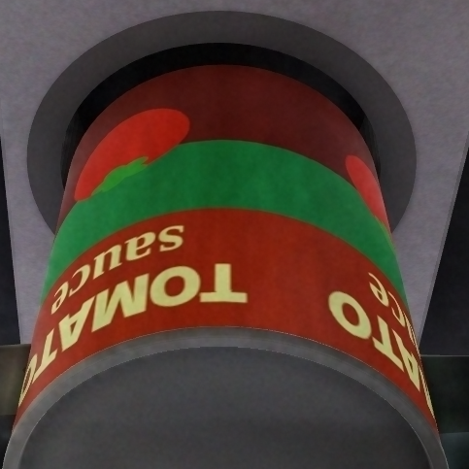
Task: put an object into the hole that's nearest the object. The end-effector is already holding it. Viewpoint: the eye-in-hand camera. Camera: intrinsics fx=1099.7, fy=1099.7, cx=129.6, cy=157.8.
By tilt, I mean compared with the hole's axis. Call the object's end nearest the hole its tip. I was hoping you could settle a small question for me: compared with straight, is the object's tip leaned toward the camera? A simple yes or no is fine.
No
